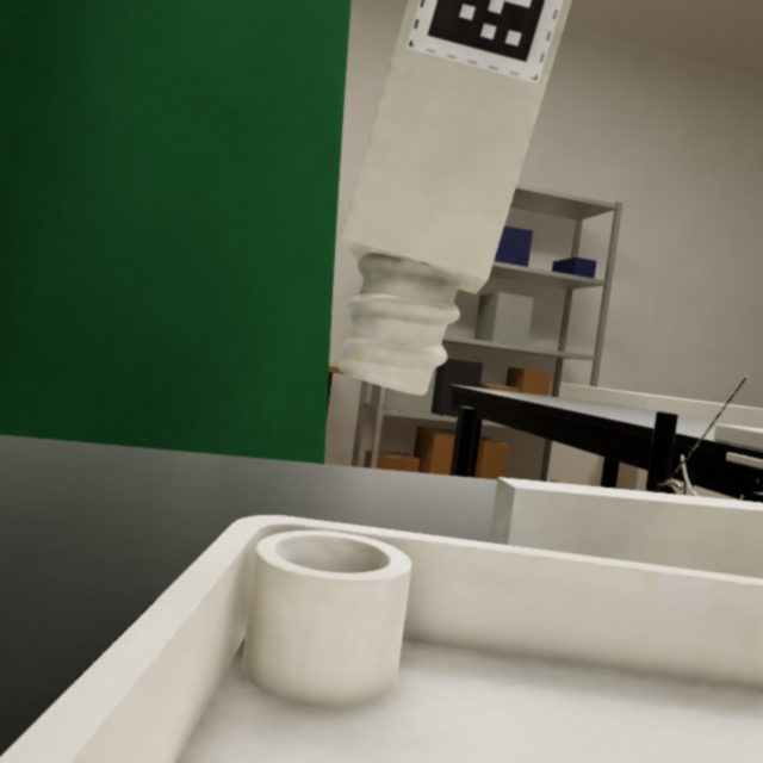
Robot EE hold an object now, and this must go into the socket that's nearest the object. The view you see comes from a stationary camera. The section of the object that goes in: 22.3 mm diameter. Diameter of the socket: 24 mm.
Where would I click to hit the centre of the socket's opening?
(332, 552)

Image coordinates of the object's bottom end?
(381, 383)

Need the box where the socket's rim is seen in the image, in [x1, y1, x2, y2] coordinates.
[275, 535, 389, 572]

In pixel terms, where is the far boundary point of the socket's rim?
(335, 536)

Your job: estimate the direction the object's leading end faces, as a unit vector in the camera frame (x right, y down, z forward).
[-0.28, 0.96, 0.06]

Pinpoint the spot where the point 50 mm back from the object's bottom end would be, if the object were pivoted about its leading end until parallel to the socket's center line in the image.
(410, 153)

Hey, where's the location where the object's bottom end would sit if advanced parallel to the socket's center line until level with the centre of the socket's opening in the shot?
(360, 546)

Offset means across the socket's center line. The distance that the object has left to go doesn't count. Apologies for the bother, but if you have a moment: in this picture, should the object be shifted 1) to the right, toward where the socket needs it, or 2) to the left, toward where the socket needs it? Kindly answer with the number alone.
2

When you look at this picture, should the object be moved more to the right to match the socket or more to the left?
left

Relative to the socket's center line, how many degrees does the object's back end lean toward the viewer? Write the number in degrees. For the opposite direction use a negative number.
1.3

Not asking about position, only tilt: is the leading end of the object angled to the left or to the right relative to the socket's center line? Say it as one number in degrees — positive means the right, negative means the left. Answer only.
-9.0

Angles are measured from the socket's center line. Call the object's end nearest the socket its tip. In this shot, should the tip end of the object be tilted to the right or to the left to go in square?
It should be tilted to the right.

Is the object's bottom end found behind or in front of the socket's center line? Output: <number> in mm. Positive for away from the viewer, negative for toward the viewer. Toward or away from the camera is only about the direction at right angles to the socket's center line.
6.9

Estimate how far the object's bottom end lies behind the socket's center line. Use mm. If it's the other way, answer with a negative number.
6.9
